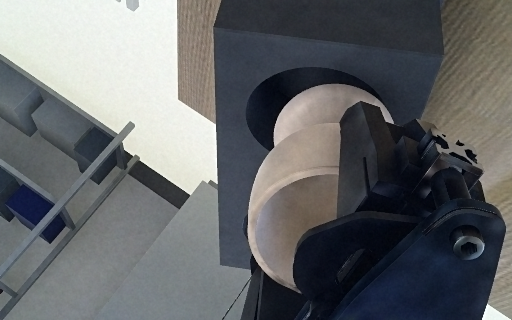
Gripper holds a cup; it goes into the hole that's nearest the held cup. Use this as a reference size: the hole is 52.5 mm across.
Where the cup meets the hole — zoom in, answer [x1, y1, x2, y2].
[210, 0, 510, 300]
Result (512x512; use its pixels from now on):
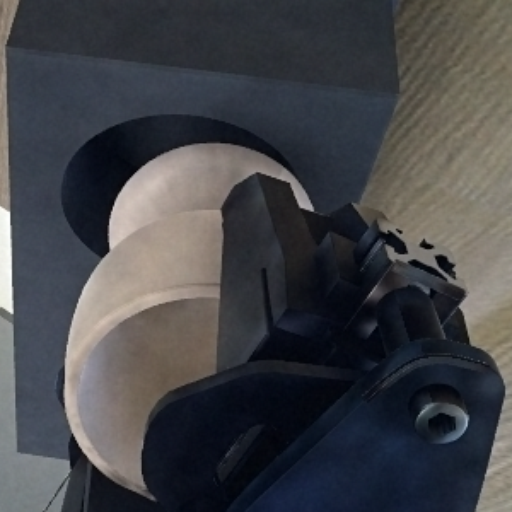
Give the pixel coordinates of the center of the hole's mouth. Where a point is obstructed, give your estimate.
(180, 206)
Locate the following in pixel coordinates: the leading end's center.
(211, 234)
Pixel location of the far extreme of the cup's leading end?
(203, 318)
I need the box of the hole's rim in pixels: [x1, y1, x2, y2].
[60, 114, 304, 283]
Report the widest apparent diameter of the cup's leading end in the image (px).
207 px
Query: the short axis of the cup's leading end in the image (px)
178 px
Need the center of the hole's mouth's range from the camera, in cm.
21.7 cm
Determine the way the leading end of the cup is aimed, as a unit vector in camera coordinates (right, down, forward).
[0.12, -0.52, 0.84]
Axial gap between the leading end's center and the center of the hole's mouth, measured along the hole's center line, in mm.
8 mm
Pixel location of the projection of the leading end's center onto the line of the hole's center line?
(177, 233)
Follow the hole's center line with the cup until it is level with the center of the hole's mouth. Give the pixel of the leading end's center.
(213, 207)
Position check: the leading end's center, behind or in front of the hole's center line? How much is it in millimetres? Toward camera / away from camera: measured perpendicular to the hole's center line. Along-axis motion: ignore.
In front, 1 mm
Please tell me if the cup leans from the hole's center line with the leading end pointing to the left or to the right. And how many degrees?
Left, 1°
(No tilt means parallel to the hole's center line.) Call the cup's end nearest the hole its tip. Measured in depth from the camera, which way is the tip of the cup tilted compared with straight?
Away from the camera
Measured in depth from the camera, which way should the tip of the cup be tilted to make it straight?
Toward the camera
